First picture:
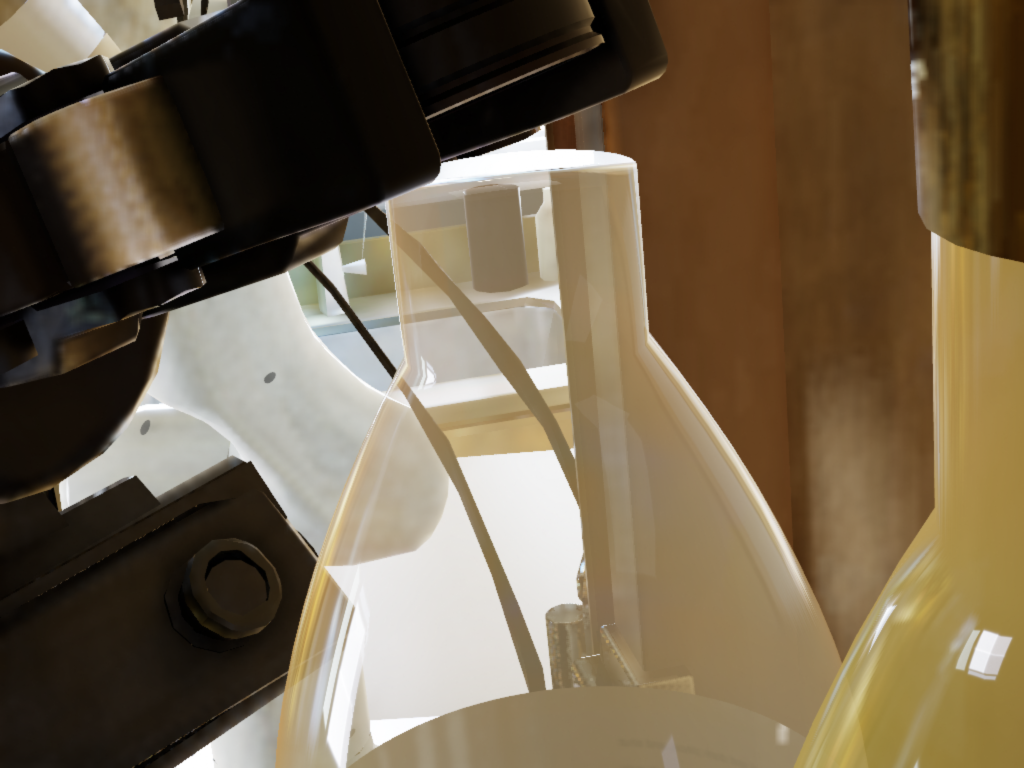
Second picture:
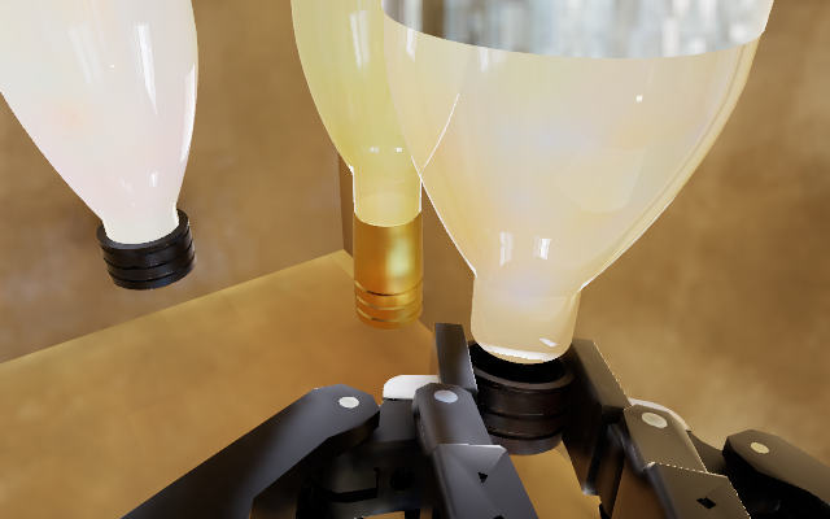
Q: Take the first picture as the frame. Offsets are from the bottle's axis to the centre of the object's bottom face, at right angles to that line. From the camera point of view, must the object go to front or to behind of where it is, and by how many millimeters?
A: To front, 2.0 mm
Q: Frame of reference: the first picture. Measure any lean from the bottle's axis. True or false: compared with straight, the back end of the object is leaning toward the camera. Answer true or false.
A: false
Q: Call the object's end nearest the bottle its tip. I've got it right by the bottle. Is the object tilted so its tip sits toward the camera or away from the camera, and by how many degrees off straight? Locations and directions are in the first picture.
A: Tip toward the camera, 9°
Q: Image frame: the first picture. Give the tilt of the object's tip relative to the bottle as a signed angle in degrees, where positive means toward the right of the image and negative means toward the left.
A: +17°
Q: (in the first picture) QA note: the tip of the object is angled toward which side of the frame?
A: Right
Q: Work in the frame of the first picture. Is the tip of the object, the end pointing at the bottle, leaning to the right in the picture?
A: Yes
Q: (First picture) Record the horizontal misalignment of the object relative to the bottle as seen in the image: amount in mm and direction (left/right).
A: 3.6 mm left
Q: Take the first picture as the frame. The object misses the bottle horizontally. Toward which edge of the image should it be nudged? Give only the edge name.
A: right
